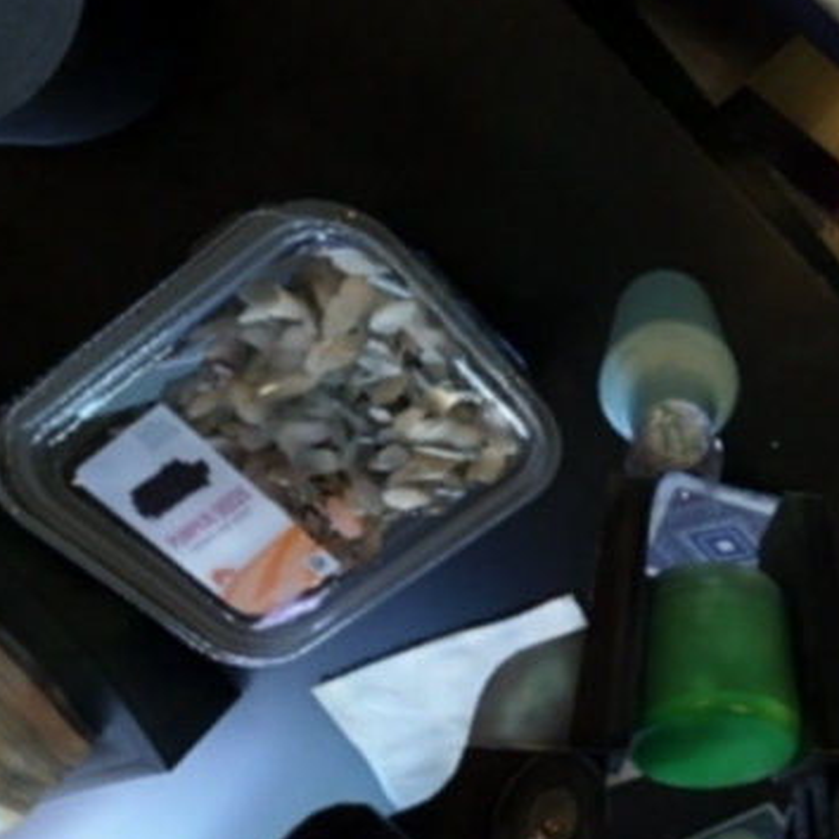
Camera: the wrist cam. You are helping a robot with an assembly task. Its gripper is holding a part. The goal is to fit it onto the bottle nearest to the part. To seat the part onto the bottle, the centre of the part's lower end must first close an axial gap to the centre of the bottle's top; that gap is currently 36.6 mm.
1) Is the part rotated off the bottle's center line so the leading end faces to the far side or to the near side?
Near side
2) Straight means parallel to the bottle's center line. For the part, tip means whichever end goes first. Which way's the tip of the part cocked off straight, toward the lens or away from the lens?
Toward
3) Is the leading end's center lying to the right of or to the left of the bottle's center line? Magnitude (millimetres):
Right, 3.8 mm
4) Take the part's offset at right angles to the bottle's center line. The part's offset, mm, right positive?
3.8 mm
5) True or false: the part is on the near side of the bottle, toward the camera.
True
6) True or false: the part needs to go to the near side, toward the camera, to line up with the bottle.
False
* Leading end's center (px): (707, 608)
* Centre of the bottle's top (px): (677, 501)
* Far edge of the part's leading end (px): (711, 650)
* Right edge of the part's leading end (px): (785, 603)
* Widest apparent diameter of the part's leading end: 157 px
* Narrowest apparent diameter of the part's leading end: 91 px
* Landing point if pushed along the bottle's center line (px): (692, 484)
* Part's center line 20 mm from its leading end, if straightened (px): (720, 725)
